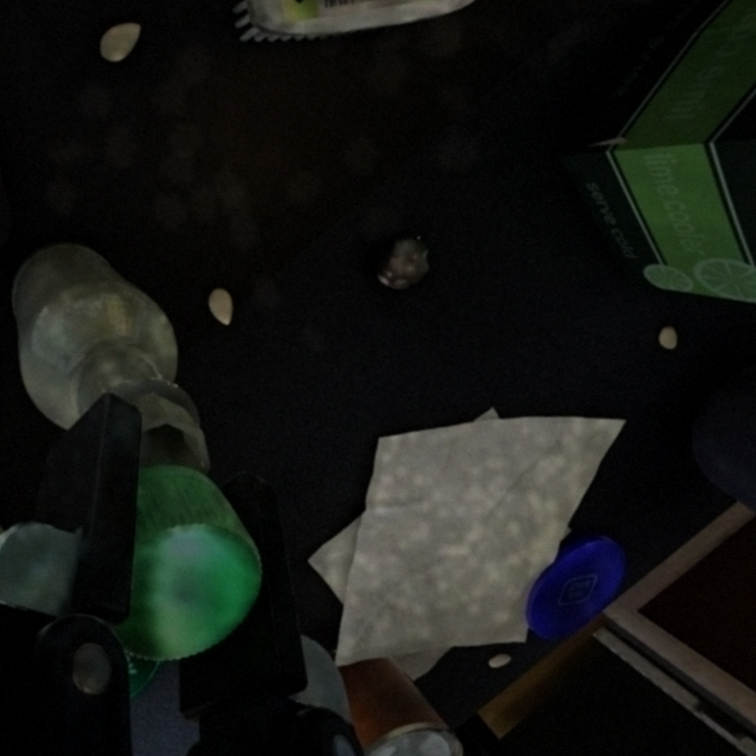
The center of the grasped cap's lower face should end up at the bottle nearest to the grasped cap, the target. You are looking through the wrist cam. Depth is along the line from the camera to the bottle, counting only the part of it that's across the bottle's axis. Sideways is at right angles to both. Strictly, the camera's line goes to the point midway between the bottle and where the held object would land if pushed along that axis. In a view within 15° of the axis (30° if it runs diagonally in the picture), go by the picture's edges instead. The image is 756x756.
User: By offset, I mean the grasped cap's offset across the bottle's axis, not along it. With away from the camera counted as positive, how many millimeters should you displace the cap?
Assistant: -2.5 mm
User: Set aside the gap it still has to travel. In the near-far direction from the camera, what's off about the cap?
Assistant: It's too far from the camera.
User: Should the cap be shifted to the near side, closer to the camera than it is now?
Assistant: Yes
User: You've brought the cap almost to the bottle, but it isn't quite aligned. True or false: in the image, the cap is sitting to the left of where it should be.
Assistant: True
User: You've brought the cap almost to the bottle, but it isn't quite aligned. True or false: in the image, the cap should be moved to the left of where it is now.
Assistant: False
